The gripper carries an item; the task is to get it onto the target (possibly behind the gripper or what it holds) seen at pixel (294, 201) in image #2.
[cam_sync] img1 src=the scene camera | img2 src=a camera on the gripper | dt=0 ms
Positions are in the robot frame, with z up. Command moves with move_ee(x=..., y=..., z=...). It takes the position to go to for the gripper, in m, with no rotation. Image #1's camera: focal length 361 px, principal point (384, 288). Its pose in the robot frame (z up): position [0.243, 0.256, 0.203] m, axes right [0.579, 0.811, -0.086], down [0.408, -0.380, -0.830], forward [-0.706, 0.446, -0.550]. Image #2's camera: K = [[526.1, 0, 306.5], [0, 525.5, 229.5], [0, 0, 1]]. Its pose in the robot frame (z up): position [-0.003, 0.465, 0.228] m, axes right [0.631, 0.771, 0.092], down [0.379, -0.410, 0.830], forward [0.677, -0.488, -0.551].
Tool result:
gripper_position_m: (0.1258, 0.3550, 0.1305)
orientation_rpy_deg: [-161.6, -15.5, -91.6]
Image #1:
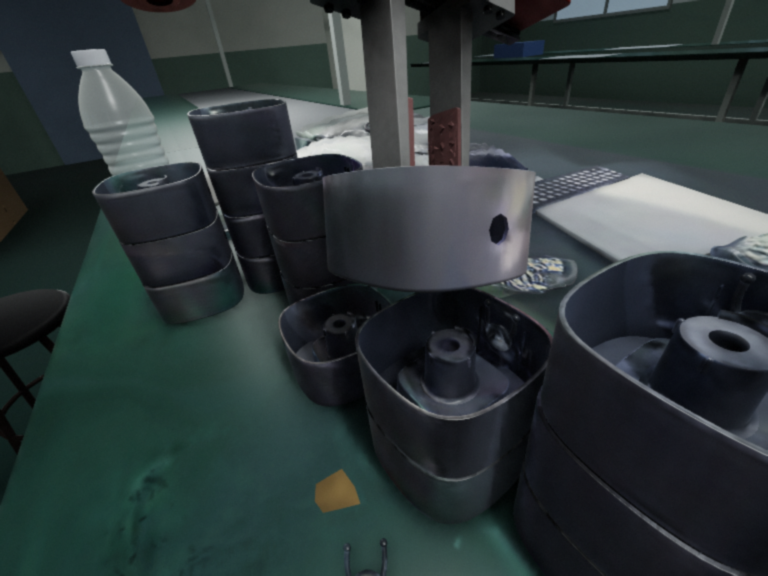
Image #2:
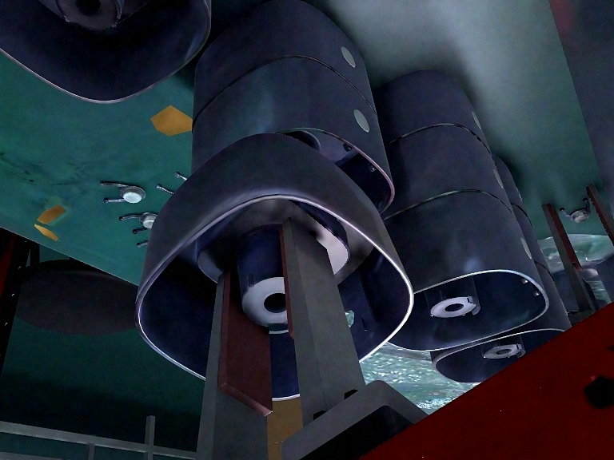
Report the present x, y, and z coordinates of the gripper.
(0.1258, 0.3550, 0.1305)
